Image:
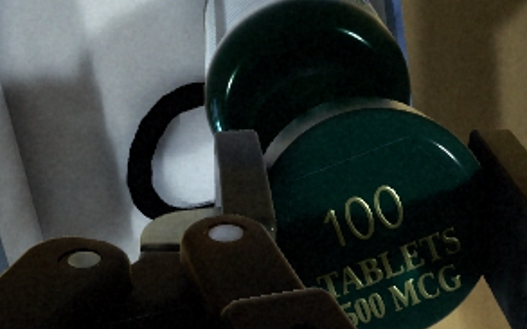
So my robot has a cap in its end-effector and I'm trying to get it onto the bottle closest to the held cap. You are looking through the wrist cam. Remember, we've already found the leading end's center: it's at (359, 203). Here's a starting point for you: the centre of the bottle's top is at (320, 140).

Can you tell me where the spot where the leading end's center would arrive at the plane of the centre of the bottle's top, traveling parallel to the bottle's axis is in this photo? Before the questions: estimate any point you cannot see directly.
(332, 123)
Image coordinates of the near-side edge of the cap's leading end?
(325, 101)
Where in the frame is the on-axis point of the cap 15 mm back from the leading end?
(373, 225)
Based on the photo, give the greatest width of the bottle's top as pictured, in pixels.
142 px
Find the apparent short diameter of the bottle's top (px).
129 px
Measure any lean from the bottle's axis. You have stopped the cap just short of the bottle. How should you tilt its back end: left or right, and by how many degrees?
Left, 4°
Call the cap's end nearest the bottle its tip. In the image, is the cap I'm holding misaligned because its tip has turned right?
No
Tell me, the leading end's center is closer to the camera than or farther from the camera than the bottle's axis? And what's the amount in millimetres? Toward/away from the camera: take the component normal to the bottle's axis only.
Closer, 3.0 mm
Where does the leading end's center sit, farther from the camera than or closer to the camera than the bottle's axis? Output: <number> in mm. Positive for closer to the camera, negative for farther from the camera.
+3.0
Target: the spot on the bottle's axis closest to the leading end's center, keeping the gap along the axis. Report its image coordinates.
(344, 223)
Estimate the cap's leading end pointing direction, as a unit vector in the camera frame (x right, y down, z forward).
[-0.03, -0.17, 0.99]
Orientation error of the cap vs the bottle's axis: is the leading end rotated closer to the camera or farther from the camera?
Farther
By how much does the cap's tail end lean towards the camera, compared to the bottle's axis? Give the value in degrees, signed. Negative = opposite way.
+12
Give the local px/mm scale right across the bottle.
4.6
